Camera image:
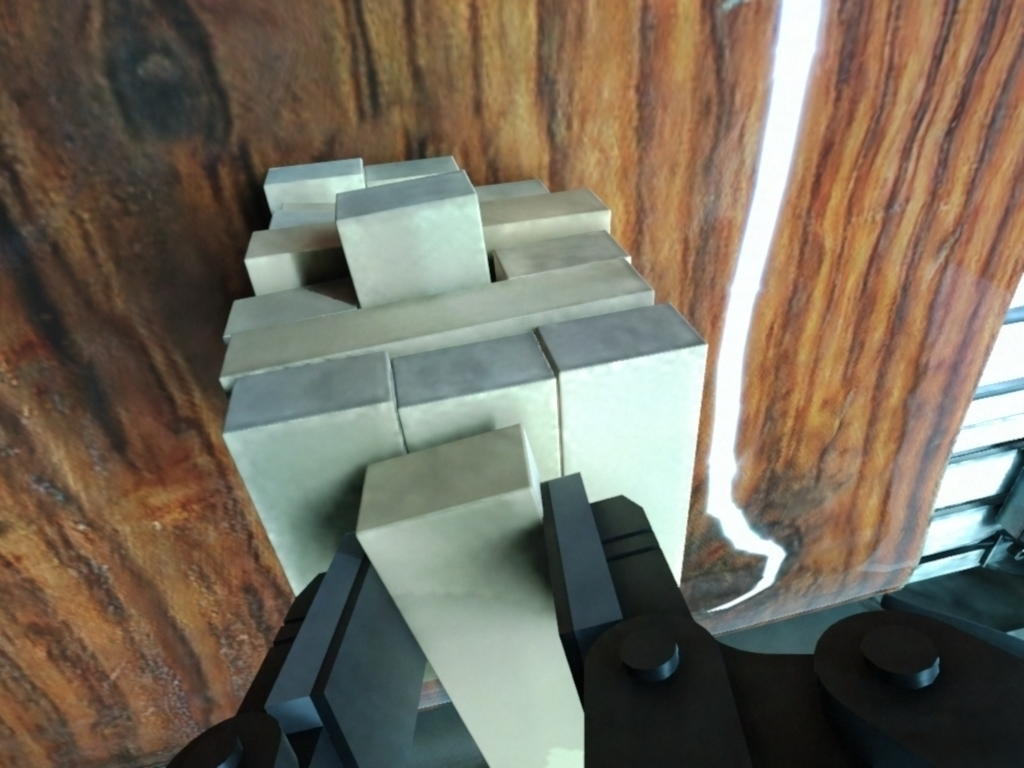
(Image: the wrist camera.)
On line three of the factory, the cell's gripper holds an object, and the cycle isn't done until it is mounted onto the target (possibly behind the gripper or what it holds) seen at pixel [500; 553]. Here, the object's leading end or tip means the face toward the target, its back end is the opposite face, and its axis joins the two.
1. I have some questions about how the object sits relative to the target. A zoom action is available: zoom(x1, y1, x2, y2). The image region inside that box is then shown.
zoom(100, 178, 690, 768)
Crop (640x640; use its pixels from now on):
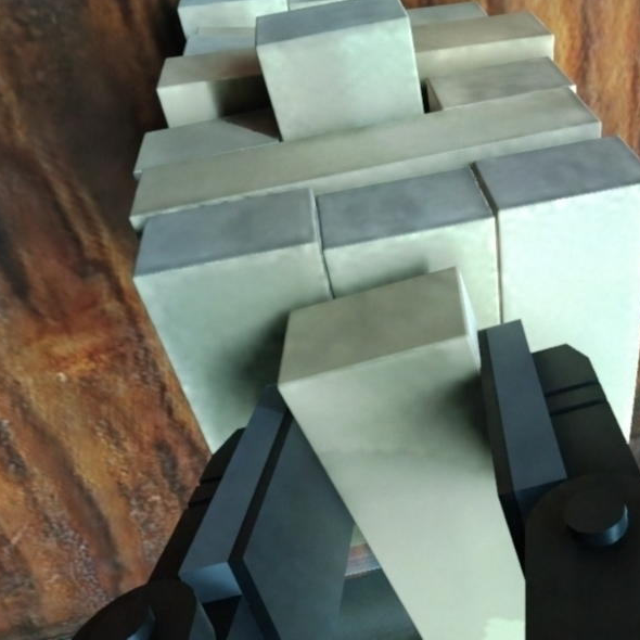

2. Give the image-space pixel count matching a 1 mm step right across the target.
5.9

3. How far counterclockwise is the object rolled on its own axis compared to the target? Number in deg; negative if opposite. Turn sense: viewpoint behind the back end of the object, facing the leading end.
10

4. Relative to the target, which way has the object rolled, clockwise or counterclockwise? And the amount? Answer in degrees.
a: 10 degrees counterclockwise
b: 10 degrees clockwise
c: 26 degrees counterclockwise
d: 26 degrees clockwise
a

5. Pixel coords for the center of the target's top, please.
[434, 407]

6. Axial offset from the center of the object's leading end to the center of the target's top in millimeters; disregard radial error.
6.4 mm

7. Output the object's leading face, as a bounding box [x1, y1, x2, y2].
[288, 263, 555, 589]

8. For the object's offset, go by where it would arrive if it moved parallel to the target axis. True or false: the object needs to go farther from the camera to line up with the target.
False

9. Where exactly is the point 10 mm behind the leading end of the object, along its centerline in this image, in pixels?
[448, 508]

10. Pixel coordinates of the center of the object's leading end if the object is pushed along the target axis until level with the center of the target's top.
[436, 425]

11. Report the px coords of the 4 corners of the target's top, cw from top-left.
[318, 250], [497, 215], [511, 513], [389, 543]

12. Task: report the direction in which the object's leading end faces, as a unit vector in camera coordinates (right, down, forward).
[-0.08, -0.53, 0.85]

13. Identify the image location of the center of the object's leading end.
[443, 455]

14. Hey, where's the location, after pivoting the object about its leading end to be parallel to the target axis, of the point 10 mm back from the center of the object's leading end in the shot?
[457, 508]

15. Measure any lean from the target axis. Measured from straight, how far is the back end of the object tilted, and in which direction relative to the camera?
4°, toward the camera

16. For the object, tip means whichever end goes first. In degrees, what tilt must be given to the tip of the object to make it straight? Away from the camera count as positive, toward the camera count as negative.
-4°

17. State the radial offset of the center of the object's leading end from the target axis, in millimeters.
4.7
